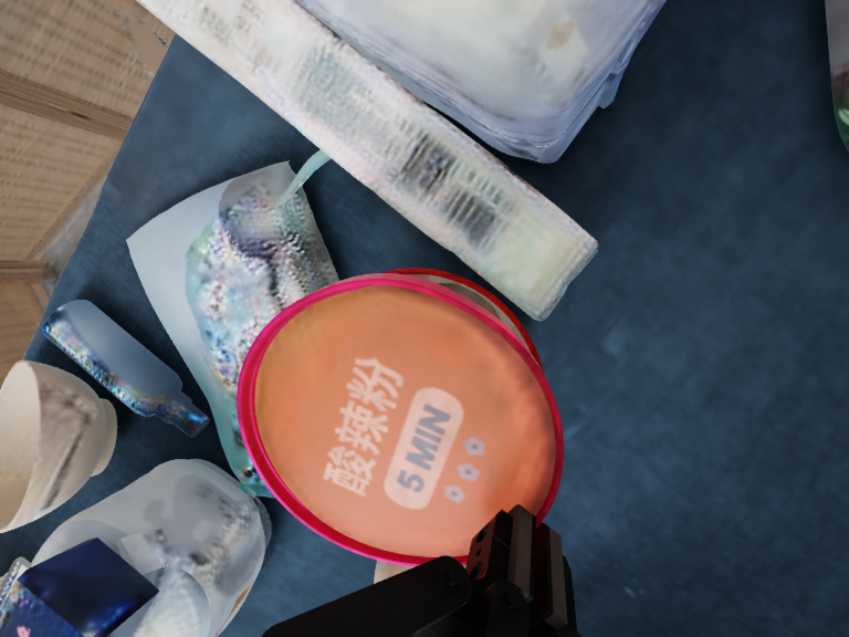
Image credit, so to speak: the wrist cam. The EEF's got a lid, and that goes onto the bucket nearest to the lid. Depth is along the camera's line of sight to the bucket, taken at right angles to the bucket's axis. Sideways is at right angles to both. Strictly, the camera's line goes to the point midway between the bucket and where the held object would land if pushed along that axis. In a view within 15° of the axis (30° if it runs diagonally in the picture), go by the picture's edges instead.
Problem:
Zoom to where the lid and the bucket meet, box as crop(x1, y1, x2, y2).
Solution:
crop(190, 177, 650, 637)
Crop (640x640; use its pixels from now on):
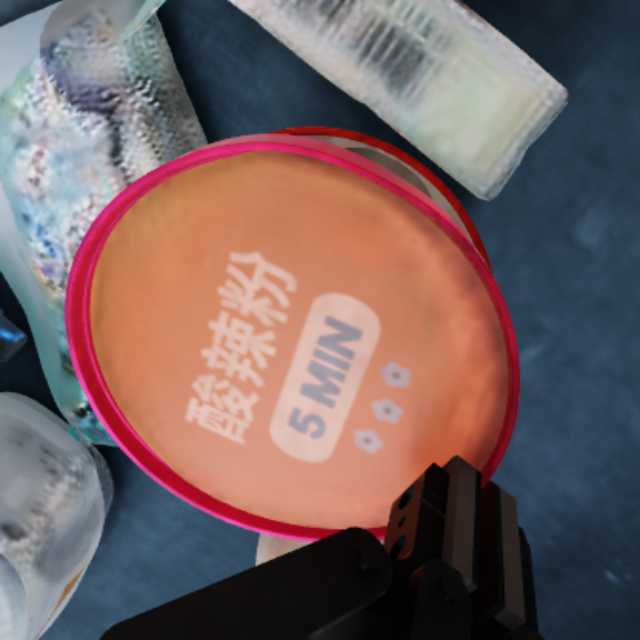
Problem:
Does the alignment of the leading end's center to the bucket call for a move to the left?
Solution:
No
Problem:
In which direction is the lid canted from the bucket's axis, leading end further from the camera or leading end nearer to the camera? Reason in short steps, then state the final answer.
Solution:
Leading end at (292, 343)
10 mm back along its center line: (281, 362)
If it were straight, that would be at (284, 357)
The difference has a component of 5.9 px further from the camera
At about 3.46 px/mm, that's 5.9 / 3.46 = 1.7 mm
Its back end leans asin(1.7 / 10) = 10° that way, so its leading end points nearer to the camera
Answer: Nearer
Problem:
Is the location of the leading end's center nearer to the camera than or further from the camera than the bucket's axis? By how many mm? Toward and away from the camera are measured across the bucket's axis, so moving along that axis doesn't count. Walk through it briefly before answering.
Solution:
Leading end at (292, 343), bucket at (317, 305)
Gap along the axis ≈ 22.2 mm
Pushed straight on, it lands at (307, 316)
Its miss has a component of 14.4 px further from the camera
Scale that way ≈ 2.98 px/mm
Offset = 14.4 / 2.98 = 4.8 mm
Answer: 4.8 mm further
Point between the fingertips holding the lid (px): (460, 515)
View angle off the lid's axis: 35°
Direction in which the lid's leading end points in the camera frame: [0.23, -0.30, 0.93]
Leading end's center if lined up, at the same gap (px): (303, 330)
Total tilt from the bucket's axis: 10°
